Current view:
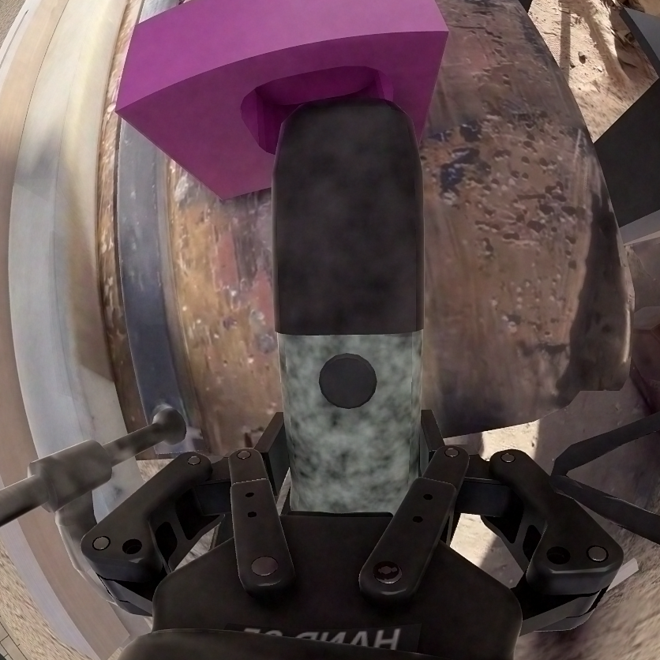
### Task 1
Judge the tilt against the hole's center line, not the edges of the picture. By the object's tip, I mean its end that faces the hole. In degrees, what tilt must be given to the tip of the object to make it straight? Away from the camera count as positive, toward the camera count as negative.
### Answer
+9°

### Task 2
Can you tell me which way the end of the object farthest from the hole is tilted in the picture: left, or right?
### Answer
Left

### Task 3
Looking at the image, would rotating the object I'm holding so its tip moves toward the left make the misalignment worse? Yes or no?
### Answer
No

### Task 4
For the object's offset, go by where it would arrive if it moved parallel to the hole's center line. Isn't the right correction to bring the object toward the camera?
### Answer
No

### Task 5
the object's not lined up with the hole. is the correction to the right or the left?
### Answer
to the left

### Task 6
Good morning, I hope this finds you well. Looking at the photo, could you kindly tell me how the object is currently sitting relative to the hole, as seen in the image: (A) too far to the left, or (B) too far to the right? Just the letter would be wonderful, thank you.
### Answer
B

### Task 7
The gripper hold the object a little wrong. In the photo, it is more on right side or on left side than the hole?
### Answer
Right side
